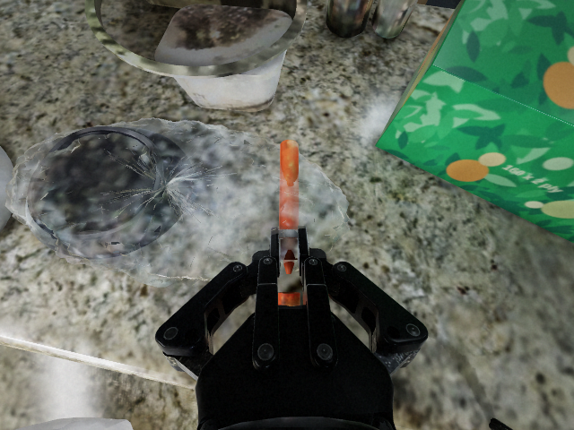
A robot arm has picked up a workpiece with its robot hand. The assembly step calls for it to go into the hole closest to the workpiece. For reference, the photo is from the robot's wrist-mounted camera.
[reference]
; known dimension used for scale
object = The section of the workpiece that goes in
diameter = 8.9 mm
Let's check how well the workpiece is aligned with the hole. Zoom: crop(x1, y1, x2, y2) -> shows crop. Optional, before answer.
crop(240, 210, 340, 310)
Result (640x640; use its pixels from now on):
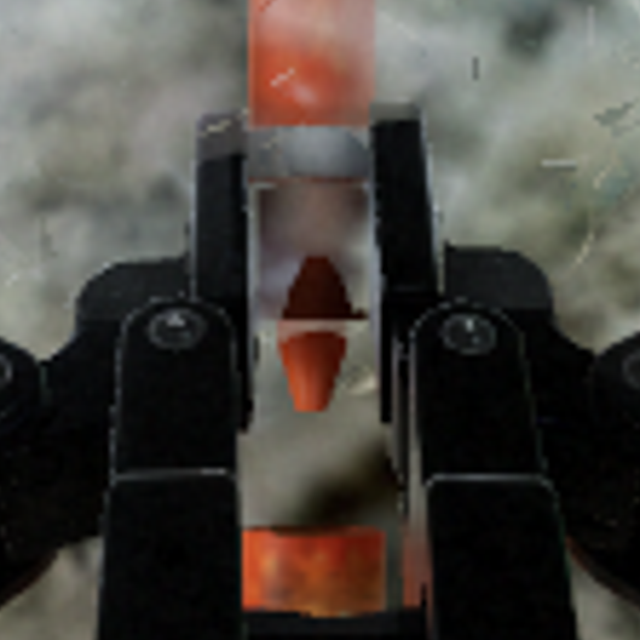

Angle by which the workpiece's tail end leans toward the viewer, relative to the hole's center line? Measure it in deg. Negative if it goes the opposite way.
+5

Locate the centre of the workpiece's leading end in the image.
(312, 409)

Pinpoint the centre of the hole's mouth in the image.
(312, 530)

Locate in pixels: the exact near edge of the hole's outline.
(312, 533)

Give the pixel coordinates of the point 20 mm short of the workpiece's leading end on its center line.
(312, 252)

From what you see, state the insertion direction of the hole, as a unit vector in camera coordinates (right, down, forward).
[-0.01, 0.96, -0.27]

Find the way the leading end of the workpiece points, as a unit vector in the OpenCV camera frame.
[0.00, 0.98, -0.18]

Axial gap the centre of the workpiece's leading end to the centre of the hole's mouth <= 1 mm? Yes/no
No

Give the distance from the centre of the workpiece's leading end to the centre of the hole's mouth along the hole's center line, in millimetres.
15.2

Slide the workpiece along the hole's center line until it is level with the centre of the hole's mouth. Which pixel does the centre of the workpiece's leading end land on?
(311, 535)

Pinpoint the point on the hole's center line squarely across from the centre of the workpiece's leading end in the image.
(313, 410)
